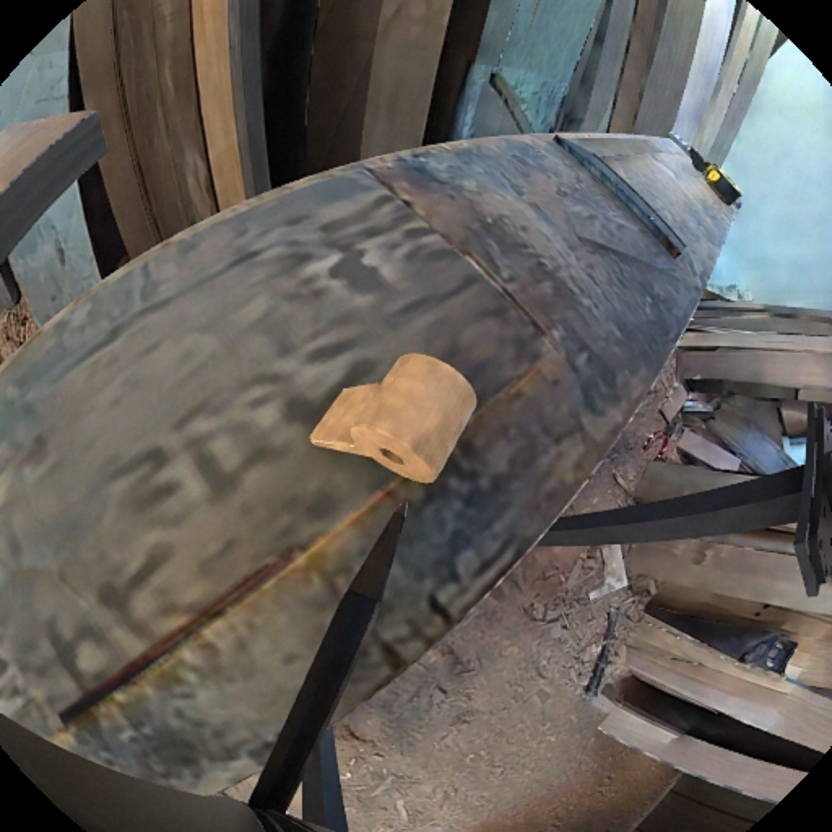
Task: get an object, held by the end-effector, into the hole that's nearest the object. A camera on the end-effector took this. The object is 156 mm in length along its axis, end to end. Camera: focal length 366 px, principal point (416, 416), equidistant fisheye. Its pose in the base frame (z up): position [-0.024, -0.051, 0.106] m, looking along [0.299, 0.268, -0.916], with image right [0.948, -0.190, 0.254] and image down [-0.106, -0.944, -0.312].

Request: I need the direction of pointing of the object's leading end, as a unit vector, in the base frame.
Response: [0.57, 0.81, -0.10]
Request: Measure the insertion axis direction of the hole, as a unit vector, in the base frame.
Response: [0.66, 0.75, 0.00]
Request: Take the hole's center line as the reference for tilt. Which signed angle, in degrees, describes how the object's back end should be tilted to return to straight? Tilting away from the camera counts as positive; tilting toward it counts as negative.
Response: +5°
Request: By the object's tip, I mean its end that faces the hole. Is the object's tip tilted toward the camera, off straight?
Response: No.
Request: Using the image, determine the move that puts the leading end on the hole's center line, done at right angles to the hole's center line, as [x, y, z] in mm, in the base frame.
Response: [-5.2, 4.5, -1.1]
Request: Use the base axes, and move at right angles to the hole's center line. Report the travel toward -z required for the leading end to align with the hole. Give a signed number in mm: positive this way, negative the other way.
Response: 1.1
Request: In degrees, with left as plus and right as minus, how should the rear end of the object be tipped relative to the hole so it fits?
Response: +7°
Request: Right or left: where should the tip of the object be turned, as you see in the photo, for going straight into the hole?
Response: right
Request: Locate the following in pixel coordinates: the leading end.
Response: (405, 500)
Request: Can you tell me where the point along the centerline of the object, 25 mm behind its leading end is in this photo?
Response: (354, 618)
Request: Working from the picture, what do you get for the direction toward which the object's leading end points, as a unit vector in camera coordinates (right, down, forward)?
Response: [0.36, -0.80, 0.48]
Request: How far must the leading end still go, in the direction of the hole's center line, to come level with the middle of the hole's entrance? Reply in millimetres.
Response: 6.5 mm
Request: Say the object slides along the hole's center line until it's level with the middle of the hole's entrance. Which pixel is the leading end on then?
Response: (421, 473)
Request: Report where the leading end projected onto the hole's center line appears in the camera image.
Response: (375, 483)
